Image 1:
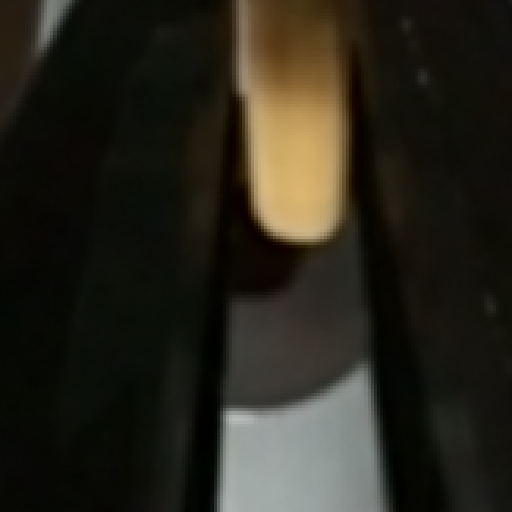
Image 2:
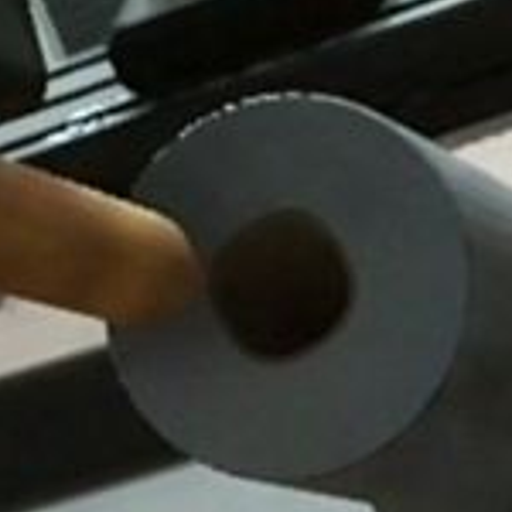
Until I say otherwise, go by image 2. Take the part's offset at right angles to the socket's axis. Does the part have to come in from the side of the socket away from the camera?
Yes
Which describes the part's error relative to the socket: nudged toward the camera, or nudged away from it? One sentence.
It's nudged away from the camera.
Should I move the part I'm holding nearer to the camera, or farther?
I should move it nearer.
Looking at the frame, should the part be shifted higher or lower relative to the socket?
Higher
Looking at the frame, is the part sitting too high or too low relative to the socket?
Too low
